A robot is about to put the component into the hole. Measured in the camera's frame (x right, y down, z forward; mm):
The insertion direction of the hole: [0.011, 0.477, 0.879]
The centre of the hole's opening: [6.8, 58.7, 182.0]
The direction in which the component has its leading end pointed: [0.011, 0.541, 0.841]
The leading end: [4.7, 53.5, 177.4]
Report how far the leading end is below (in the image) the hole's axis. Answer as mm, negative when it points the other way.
-2.3
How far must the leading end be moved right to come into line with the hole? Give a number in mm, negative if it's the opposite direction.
2.1
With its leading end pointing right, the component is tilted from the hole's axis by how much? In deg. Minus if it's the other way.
0.0
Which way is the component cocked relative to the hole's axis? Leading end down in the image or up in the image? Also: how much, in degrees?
Down, 4.3°
